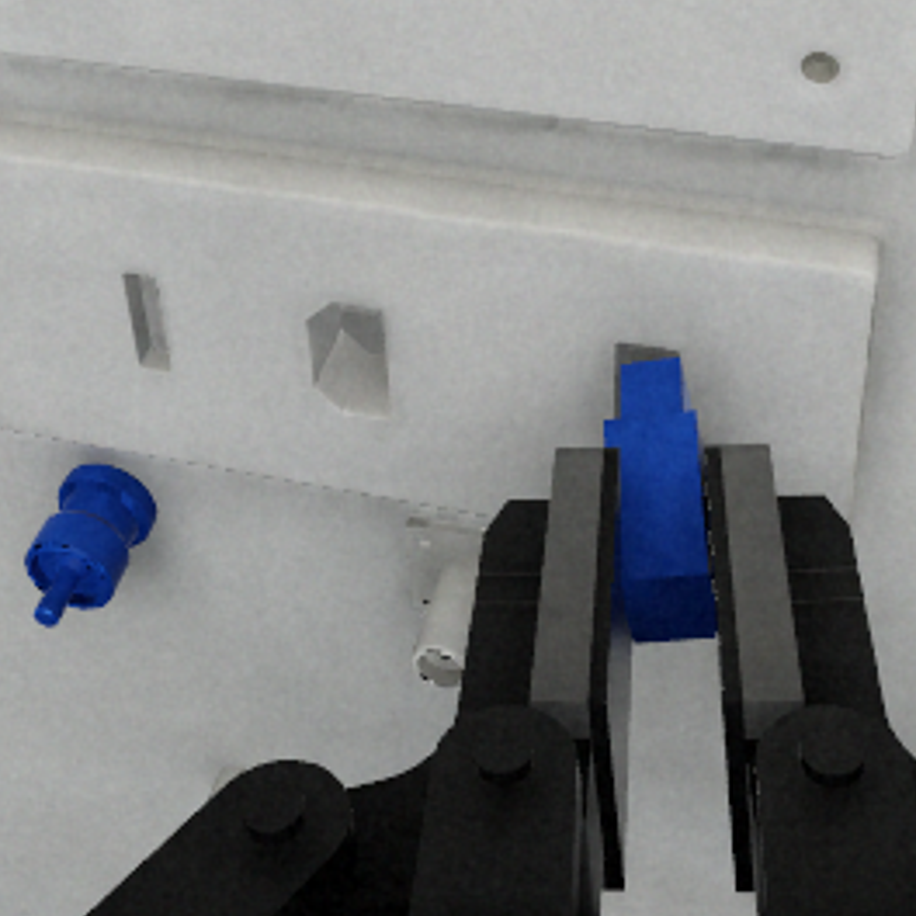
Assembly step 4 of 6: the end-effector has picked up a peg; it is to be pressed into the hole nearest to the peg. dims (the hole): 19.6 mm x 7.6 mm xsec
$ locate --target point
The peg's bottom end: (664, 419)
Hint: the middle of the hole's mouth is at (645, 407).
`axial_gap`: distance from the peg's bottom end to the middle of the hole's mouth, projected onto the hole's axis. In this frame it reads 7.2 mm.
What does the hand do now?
Tilt the peg's tail end 9.9° to the left, pivoting on its leading end. Roll it 11.0° clockwise, as seen from its tail end. Move the peg 2.4 mm to the left and 6.3 mm further from the camera. Then push it straight in.
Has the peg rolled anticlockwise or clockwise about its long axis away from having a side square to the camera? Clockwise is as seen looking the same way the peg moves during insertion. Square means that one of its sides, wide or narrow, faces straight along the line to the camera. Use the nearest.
Anticlockwise
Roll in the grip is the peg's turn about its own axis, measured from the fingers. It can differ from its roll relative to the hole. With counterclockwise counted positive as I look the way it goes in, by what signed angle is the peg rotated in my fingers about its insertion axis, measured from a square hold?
6.5°
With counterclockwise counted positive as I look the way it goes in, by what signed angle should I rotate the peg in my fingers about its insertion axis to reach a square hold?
-6.5°
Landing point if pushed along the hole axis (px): (673, 375)
